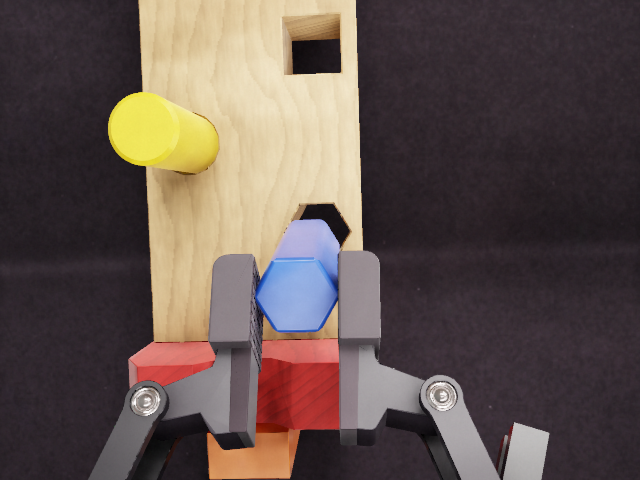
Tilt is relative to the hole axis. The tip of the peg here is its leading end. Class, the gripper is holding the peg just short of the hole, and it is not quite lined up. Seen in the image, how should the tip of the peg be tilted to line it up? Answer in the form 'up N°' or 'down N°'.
down 6°
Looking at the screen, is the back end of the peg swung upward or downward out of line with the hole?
downward
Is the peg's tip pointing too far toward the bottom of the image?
No
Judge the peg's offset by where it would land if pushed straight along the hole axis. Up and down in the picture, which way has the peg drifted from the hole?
Down
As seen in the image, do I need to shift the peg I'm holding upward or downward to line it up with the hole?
upward
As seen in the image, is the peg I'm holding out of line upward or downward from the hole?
downward
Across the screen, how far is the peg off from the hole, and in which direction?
2.4 mm to the left
